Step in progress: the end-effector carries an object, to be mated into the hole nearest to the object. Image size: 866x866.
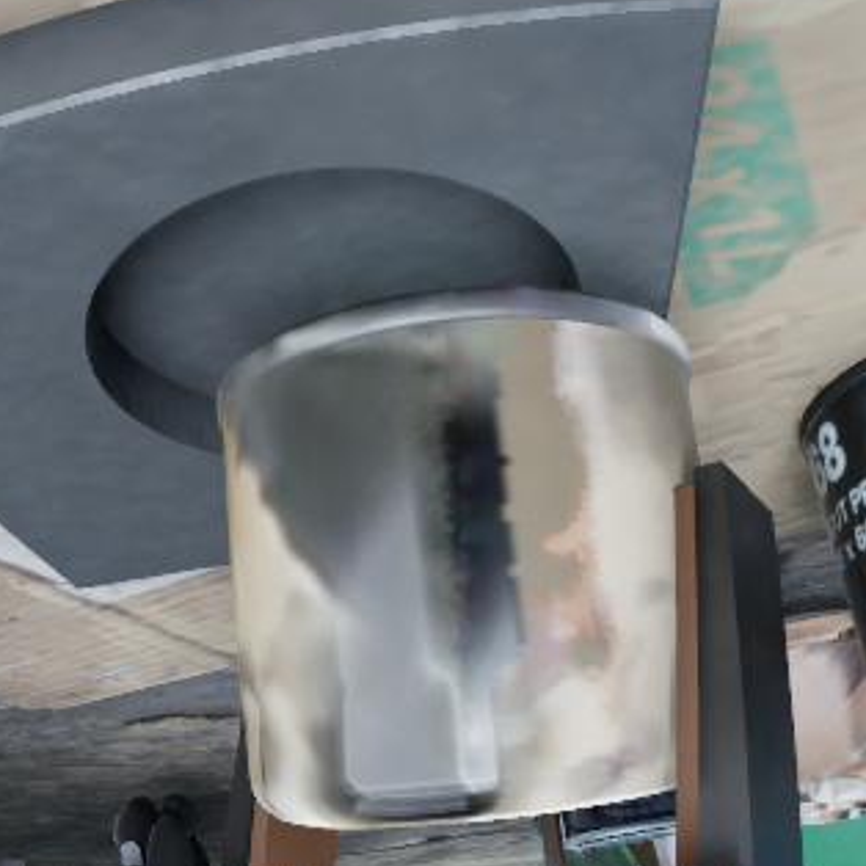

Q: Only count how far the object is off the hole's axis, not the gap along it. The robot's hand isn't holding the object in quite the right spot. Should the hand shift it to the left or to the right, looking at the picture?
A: It should shift it to the left.
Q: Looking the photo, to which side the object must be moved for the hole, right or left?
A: Left
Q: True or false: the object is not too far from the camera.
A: False
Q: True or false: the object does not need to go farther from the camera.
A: True
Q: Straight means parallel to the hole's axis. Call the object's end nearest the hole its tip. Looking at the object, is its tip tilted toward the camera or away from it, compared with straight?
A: toward
